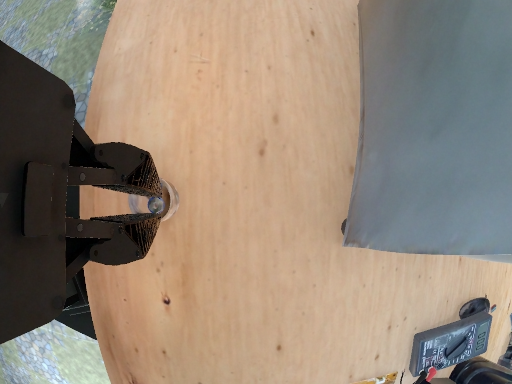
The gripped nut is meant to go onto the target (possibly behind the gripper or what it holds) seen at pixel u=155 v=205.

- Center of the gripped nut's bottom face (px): (157, 205)
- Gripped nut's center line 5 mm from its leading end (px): (155, 205)
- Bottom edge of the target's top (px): (155, 213)
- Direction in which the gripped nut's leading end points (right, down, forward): [-0.07, 0.06, 1.00]
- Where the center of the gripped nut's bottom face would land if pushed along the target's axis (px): (163, 205)

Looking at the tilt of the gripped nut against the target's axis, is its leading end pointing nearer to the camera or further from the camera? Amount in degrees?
Hard to tell from this view: somewhere between 11° nearer and 36° further. I'd look again from closer, or from another side.

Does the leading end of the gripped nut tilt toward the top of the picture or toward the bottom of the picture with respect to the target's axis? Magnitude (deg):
Can't tell exactly from this view: somewhere between 37° up and 6° down. A closer look or another angle would help.

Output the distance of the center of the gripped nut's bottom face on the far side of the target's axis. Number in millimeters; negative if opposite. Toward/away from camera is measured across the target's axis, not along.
-8.5

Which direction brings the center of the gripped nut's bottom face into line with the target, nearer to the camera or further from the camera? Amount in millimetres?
8.5 mm further
